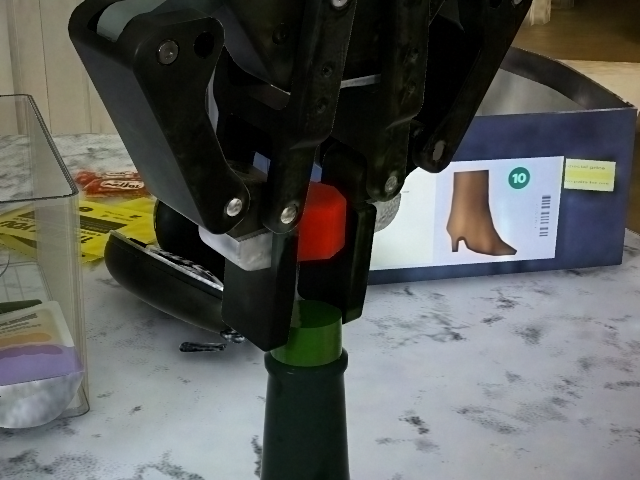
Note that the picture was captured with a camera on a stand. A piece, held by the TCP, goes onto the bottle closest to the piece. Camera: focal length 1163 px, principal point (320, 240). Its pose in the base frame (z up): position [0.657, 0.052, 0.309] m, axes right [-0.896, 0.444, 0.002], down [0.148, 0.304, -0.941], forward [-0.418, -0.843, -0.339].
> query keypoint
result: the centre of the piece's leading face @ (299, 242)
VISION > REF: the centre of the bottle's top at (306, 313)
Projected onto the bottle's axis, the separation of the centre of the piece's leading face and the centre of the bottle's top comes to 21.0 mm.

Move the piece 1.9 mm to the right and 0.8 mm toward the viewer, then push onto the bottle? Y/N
No. Tilt the piece's upper end 4° to the left and 5° away from the viewer, pivoting on its bottom. Then make that move, and slide it straight on.
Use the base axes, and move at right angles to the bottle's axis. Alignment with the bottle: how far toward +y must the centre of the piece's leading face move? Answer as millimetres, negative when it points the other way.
1.6
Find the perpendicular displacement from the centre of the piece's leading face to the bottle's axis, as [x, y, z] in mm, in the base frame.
[-1.4, 1.6, 0.0]
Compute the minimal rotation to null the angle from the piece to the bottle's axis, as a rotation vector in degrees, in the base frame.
[6, 1, 0]
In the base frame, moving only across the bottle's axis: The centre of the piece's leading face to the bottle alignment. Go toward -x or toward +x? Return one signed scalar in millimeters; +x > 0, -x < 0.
-1.4
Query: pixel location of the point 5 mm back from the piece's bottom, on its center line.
(300, 226)
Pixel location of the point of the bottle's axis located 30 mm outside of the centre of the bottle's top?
(306, 212)
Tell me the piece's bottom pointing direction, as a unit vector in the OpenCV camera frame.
[-0.07, 0.91, 0.41]
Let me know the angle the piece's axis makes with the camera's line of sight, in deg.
66
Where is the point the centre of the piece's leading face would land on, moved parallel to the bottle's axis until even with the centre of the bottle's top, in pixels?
(299, 312)
